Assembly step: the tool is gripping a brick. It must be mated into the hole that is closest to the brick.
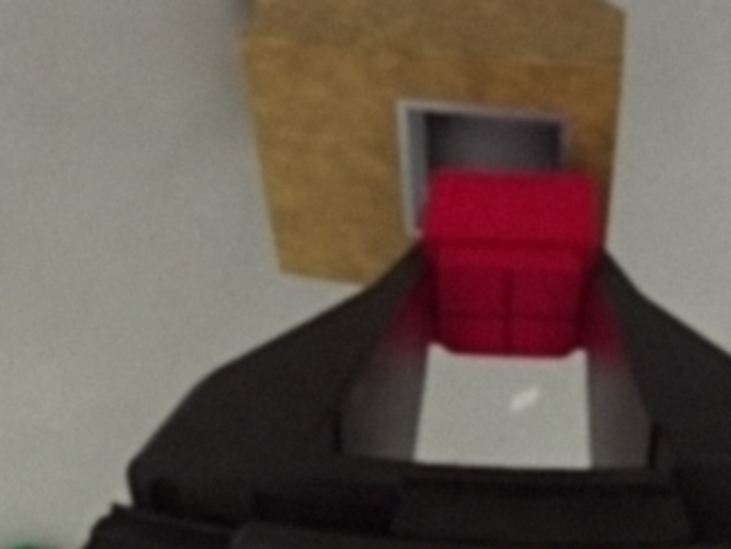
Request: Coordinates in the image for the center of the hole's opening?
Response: (482, 179)
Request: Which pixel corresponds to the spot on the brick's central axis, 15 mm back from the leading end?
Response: (509, 282)
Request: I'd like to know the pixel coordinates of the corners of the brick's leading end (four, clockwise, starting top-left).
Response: (433, 169), (594, 174), (584, 285), (441, 280)
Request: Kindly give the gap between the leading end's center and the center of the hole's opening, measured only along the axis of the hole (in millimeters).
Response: 9.5
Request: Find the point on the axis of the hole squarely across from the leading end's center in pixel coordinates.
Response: (474, 205)
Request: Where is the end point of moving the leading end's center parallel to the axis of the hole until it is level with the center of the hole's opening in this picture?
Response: (519, 204)
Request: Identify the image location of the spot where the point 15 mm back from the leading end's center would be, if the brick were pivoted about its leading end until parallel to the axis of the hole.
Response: (502, 278)
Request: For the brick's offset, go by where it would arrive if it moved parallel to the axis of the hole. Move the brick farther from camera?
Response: No
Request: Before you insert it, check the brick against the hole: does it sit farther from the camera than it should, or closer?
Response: Farther
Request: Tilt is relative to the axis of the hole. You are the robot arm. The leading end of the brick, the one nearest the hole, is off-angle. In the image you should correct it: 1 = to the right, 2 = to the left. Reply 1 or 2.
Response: 1
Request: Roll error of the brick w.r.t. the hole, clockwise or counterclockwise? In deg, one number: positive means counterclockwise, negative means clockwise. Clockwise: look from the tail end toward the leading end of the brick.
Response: 0
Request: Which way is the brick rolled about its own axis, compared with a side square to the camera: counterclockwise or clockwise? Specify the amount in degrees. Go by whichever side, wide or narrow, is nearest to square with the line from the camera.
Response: 2° counterclockwise
